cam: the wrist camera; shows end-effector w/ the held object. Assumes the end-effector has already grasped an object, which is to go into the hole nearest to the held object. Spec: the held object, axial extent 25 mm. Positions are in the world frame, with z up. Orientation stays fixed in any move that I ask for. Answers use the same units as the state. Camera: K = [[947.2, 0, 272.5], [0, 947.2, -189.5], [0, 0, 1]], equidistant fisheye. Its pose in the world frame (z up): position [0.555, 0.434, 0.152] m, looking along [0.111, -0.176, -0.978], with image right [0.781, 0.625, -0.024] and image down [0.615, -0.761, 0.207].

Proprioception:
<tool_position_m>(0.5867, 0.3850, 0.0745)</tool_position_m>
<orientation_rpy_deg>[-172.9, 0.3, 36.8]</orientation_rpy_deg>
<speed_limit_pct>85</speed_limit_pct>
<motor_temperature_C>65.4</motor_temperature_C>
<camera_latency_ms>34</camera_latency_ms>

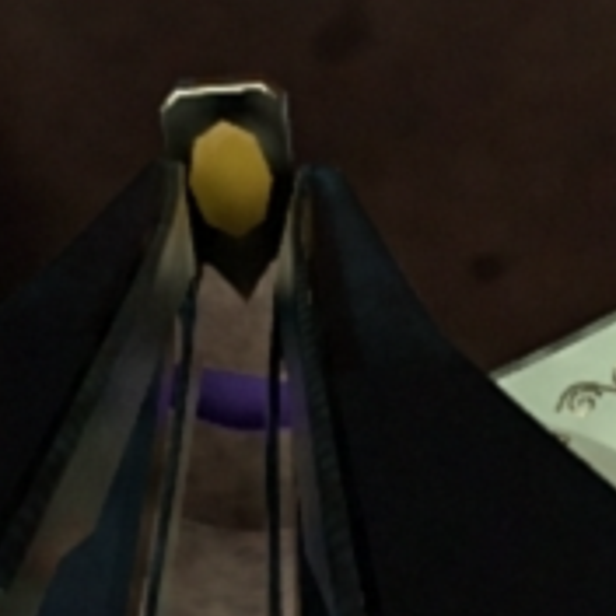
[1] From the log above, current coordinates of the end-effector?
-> (0.5867, 0.3850, 0.0745)
